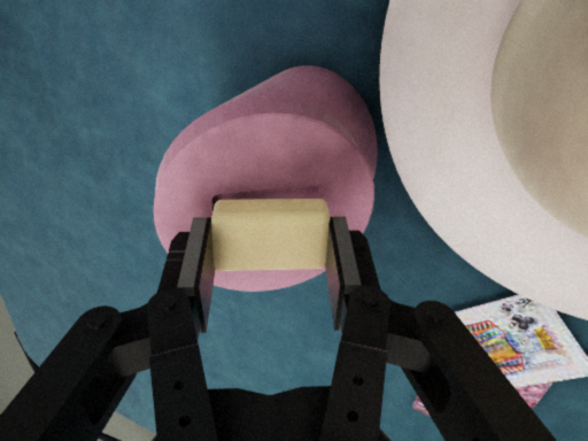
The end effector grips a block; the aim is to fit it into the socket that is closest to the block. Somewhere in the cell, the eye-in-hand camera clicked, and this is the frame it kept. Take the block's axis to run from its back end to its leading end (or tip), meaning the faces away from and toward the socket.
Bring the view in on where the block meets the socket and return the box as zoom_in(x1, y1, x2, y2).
zoom_in(160, 130, 370, 340)
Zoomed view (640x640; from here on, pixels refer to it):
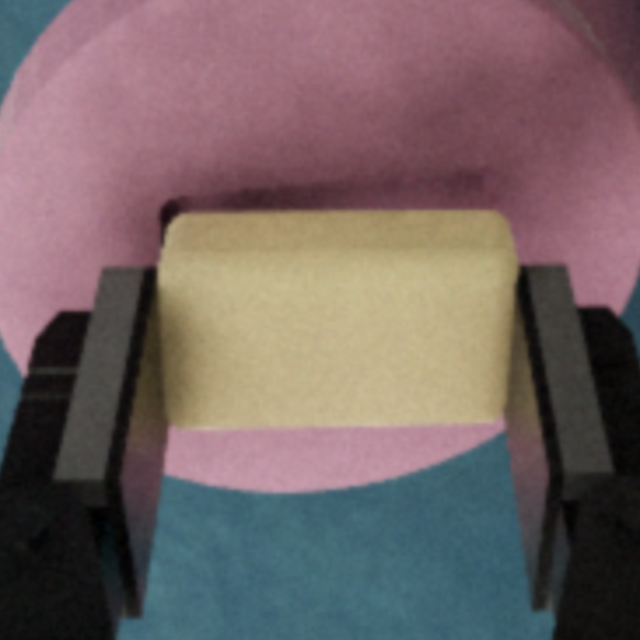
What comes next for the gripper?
Tilt the block's back end 6° to the right and 12° away from the viewer, pivoting on its leading end. Shift the block 3.0 mm away from the viewer. Then slide it straight in.
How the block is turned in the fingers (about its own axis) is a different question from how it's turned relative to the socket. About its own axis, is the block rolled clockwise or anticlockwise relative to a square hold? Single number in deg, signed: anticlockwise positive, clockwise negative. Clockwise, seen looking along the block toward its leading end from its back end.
0
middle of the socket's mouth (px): x=332, y=263
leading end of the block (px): x=337, y=289
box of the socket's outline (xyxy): [151, 164, 500, 357]
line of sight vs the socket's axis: 39°
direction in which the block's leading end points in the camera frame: [-0.05, -0.48, 0.88]
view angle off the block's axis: 29°
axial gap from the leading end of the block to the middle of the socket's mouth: 9.0 mm
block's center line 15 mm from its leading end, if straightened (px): x=355, y=366
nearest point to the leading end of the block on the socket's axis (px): x=341, y=305
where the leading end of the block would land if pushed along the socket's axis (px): x=327, y=247
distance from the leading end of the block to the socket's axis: 3.0 mm
